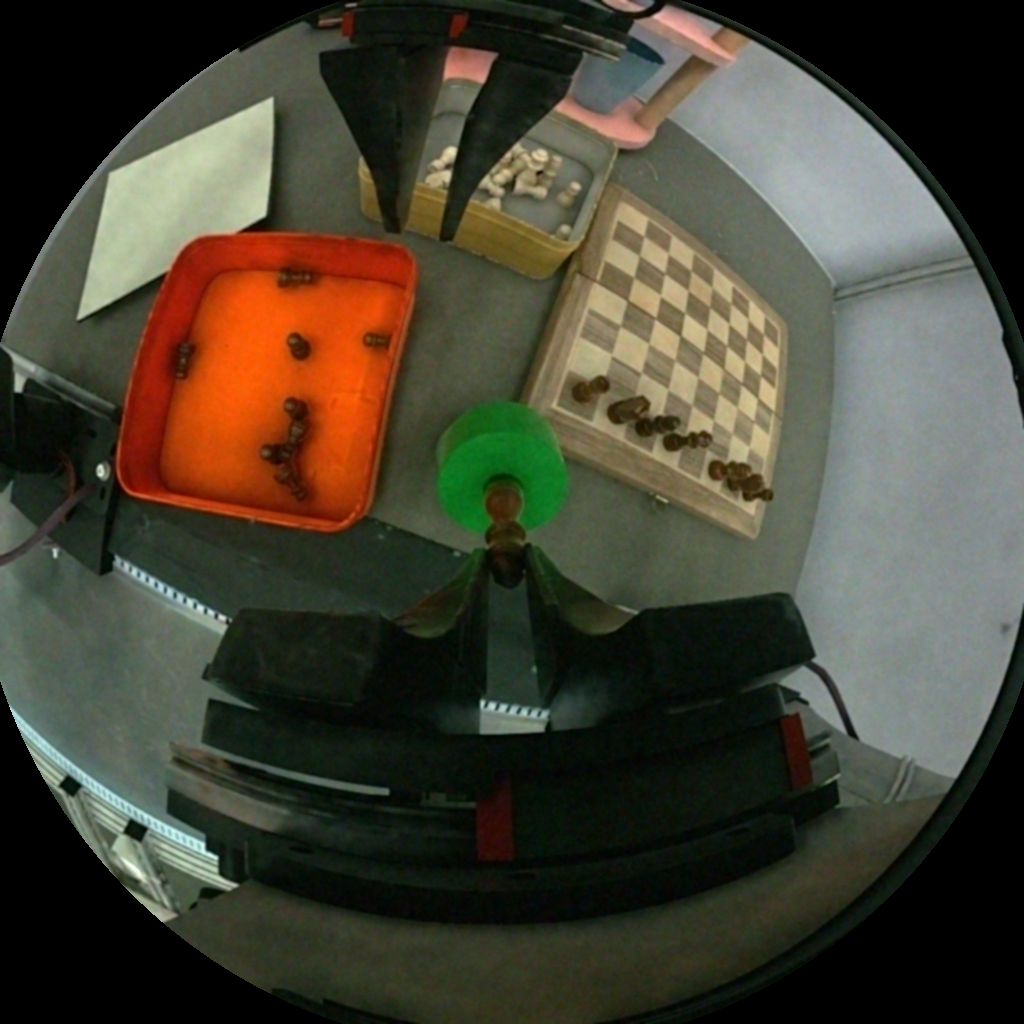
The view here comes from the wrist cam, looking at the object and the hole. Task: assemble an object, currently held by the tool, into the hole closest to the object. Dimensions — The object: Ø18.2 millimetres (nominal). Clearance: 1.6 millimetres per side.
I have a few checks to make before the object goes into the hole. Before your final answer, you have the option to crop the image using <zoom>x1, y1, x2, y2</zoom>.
<zoom>390, 430, 610, 650</zoom>
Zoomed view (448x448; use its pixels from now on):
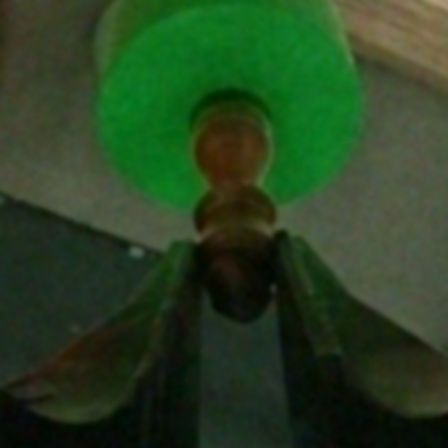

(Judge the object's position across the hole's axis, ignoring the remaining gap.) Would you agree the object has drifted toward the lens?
Yes

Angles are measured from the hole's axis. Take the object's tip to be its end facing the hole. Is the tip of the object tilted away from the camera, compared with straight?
Yes

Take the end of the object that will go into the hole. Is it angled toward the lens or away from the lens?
Away from the lens

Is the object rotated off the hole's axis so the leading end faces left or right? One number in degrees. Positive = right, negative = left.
1
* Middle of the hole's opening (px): (230,122)
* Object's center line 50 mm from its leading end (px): (238,288)
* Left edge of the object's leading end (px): (192,135)
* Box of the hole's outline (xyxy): [188, 88, 272, 154]
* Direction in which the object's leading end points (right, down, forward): [-0.04, -0.60, 0.80]
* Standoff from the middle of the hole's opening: 15.2 mm
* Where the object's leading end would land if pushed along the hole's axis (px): (228,95)
